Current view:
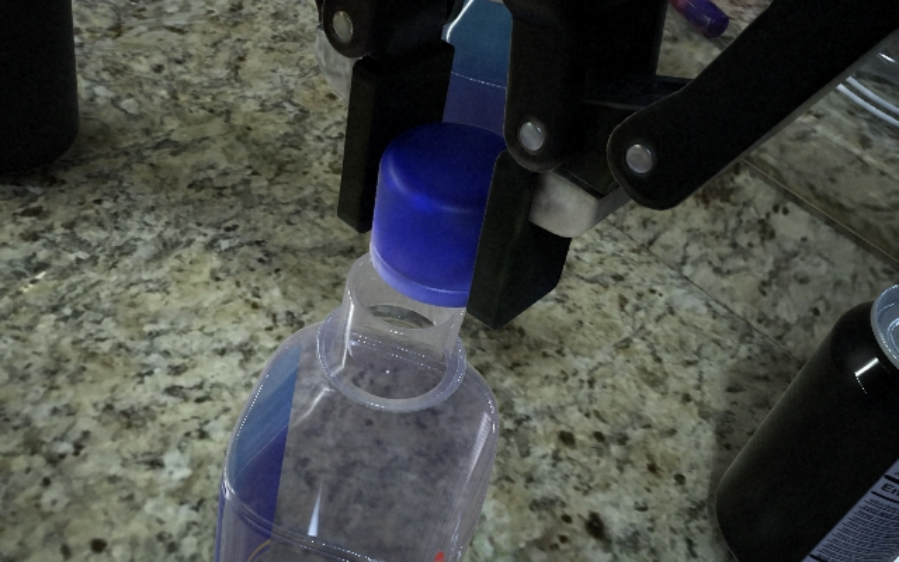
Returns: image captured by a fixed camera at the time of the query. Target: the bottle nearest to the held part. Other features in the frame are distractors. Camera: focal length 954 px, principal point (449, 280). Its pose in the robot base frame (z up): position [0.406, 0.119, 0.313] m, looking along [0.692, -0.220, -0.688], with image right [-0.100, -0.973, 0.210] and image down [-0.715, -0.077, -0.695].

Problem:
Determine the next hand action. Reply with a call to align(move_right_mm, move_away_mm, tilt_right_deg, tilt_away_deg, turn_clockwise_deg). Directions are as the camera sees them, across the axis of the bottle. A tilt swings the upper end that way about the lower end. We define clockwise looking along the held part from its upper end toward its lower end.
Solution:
align(-5.5, -4.5, 5, -1, 0)

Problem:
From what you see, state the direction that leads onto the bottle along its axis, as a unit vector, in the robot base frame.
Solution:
[0.00, 0.00, -1.00]

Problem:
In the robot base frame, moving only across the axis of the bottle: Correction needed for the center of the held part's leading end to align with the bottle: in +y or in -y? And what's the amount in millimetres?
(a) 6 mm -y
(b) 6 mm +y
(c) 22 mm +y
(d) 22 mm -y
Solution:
b

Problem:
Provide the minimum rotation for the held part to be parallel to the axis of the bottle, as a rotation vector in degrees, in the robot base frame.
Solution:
[4, -3, 0]
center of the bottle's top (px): (407, 289)
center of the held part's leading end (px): (445, 255)
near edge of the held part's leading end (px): (432, 306)
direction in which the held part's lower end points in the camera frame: [-0.13, 0.73, 0.67]
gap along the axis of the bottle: 8 mm
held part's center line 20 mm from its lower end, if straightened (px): (467, 179)
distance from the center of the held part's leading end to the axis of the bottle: 7 mm
